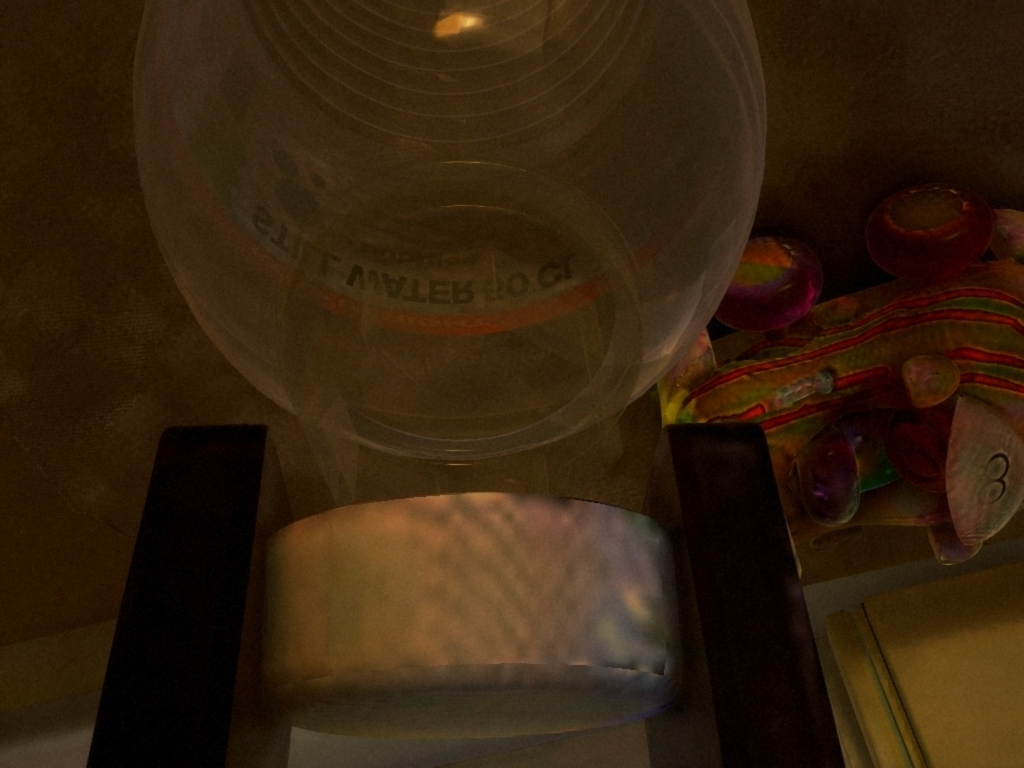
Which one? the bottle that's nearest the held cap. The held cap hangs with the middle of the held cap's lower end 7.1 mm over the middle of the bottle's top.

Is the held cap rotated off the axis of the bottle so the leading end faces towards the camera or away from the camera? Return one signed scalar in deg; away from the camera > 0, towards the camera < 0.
-26.0
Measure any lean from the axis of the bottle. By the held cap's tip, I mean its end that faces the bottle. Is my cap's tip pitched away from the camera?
No.
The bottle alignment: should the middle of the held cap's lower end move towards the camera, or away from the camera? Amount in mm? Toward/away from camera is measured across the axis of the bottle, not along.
towards, 4.8 mm
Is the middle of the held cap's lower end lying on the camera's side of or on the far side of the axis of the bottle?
far side
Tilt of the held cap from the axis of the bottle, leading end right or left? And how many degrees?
right, 0.8 degrees
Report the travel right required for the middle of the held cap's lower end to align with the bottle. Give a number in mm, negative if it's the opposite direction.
-0.2
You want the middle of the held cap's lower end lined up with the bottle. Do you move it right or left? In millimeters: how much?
left, 0.2 mm
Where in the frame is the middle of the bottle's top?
(464, 437)
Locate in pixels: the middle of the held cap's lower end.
(470, 555)
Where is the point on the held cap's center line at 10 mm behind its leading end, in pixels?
(473, 701)
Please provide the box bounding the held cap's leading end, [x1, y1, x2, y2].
[259, 490, 676, 602]
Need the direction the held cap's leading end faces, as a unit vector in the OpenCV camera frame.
[-0.03, -0.91, 0.41]
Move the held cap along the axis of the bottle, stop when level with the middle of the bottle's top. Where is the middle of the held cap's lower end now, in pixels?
(468, 484)
